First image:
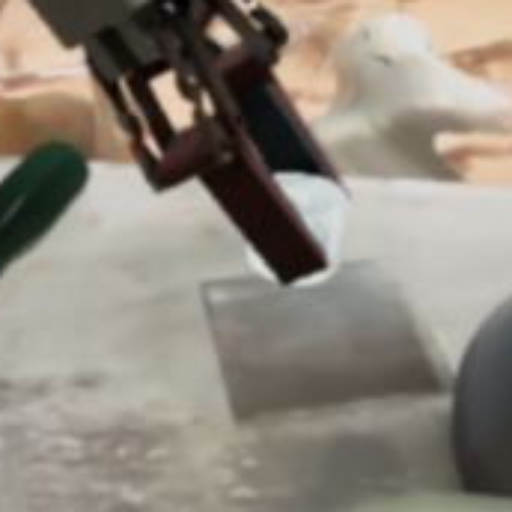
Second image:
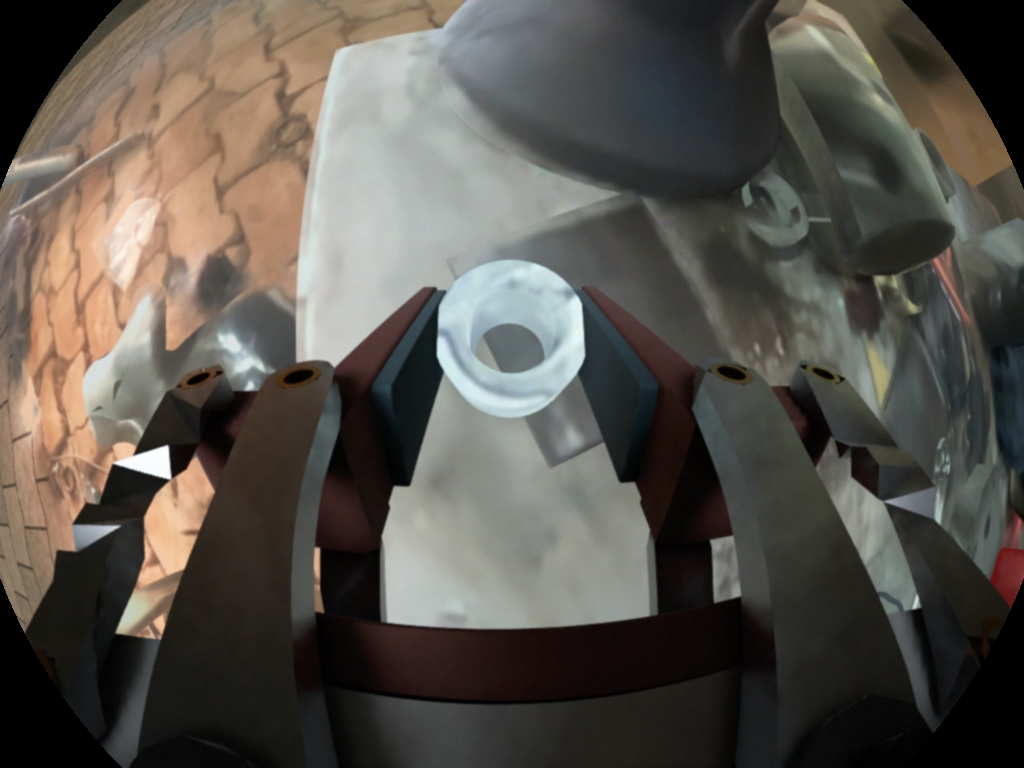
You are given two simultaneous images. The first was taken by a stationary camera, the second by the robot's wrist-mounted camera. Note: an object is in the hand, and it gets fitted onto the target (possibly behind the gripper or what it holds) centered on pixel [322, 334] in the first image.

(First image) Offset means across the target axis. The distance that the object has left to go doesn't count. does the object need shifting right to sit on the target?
yes

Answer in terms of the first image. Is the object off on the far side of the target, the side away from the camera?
Yes

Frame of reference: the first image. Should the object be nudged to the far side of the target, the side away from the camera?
No

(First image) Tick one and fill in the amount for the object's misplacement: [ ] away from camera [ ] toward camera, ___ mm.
Away from camera, 36.7 mm

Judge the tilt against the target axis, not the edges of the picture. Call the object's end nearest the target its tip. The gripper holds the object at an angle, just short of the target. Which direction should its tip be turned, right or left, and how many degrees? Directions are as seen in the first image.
Right, 4 degrees

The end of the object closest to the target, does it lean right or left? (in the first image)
It leans left.

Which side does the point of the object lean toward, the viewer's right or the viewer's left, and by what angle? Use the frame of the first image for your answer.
The viewer's left, 4°
